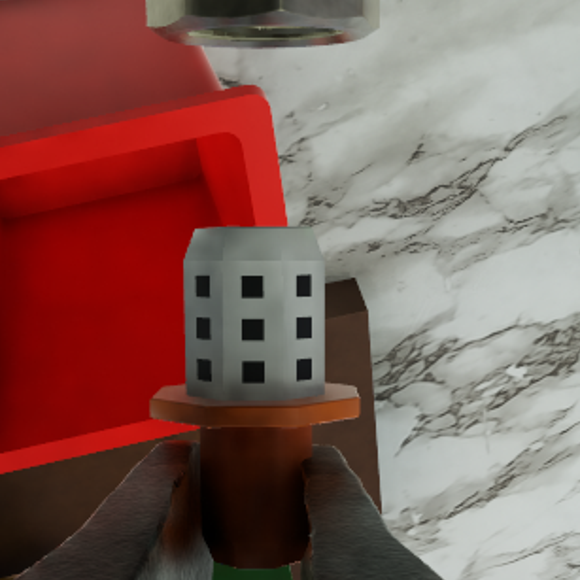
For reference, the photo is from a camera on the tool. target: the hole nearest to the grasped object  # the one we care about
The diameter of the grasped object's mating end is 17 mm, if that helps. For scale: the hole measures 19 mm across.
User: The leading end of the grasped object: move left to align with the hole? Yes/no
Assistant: no
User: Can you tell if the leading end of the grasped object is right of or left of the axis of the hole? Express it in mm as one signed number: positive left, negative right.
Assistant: 2
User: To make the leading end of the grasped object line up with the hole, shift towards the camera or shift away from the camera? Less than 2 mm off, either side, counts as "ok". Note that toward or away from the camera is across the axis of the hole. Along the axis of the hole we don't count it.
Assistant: ok
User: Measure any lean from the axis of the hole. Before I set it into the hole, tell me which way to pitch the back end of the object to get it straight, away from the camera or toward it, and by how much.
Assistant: Away from the camera by 3°
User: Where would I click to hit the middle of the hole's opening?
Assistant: [265, 36]
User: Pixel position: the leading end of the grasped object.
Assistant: [254, 227]
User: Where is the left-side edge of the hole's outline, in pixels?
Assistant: [184, 37]
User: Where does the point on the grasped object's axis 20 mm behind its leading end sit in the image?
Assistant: [256, 388]
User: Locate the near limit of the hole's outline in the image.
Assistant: [265, 26]
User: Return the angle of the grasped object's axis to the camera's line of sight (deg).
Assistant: 89
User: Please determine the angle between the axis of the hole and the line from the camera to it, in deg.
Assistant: 83
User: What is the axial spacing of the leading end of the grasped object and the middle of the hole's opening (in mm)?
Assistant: 22
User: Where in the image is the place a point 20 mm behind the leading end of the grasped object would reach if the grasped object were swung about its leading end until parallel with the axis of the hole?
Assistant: [257, 386]
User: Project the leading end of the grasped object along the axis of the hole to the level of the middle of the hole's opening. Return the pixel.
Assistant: [250, 36]
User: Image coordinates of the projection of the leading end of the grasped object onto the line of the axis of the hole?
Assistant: [268, 226]
